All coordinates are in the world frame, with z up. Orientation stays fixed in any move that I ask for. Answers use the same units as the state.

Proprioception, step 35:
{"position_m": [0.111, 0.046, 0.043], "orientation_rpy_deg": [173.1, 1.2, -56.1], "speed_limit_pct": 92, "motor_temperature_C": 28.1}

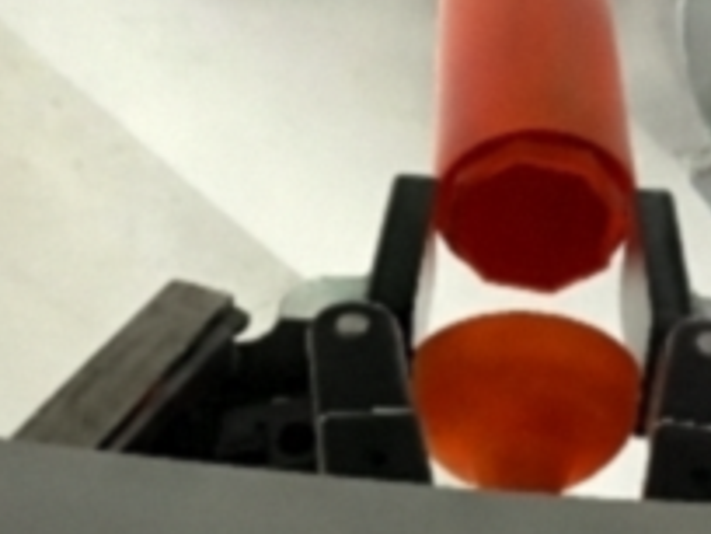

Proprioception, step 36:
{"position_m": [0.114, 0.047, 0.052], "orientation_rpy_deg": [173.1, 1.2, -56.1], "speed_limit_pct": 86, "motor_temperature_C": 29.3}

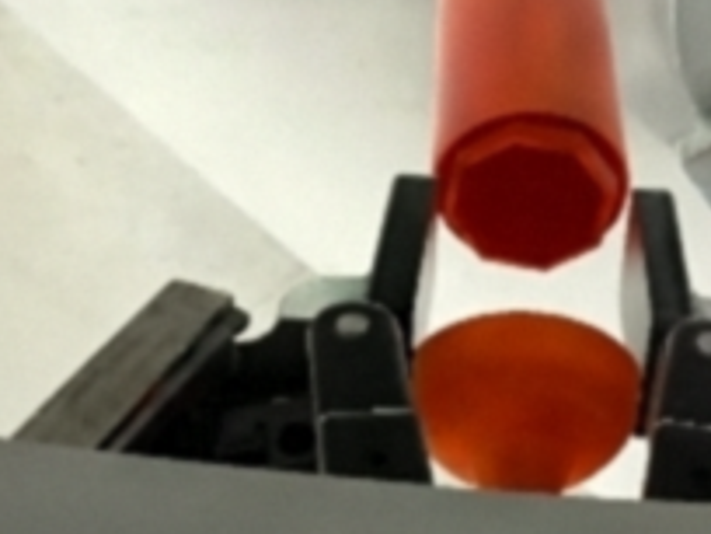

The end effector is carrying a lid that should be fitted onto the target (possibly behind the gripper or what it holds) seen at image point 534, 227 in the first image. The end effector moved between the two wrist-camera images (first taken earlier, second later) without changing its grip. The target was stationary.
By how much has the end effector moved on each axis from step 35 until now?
[0.003, 0.001, 0.009]
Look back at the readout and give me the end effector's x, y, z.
[0.114, 0.047, 0.052]
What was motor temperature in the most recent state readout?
29.3 C
